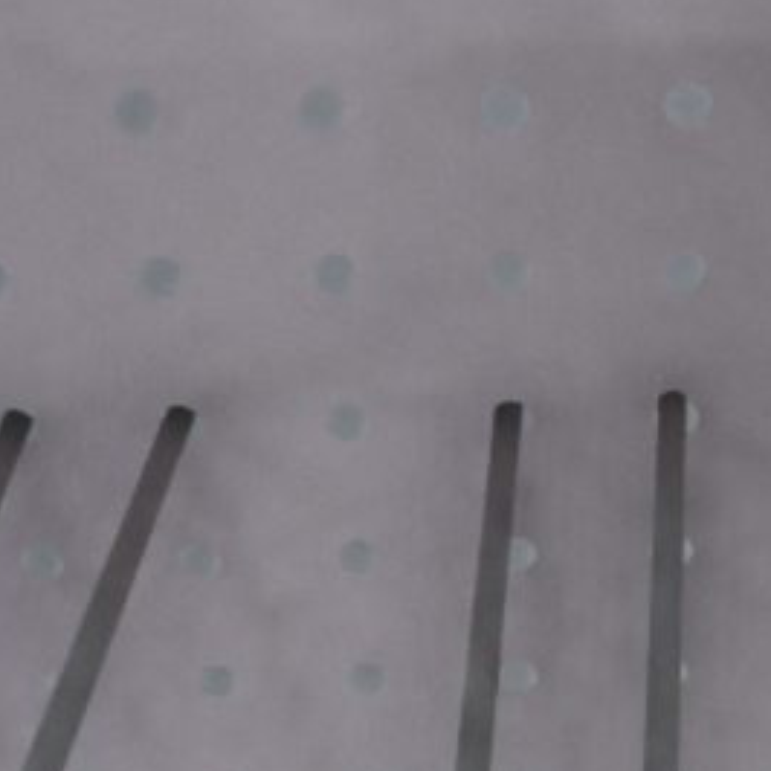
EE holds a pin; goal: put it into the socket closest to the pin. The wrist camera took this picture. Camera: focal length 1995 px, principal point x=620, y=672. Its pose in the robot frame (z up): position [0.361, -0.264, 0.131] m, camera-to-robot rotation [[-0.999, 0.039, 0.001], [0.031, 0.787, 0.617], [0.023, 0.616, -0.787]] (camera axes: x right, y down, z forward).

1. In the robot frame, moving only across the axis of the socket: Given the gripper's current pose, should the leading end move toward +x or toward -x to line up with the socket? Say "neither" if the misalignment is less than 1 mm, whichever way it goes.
neither
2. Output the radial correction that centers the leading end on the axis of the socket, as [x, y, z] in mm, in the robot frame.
[-0.2, 1.6, 0.0]
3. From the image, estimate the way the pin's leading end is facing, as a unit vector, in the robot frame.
[-0.06, -0.02, -1.00]
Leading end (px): x=672, y=397
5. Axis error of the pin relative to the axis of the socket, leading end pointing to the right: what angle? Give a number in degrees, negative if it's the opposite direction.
3.5
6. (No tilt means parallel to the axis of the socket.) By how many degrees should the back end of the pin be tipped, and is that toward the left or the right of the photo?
3.5°, toward the right.
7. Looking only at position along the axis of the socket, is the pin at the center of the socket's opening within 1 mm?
Yes
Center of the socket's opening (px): x=676, y=416
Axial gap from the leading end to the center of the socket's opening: 0 mm
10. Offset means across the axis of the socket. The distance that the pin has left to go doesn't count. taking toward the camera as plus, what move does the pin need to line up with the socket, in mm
-2 mm
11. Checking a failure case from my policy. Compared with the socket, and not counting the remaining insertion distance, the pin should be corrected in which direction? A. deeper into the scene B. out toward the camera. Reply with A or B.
A
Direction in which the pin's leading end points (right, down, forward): [0.04, -0.63, 0.77]
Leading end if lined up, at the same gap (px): x=676, y=420
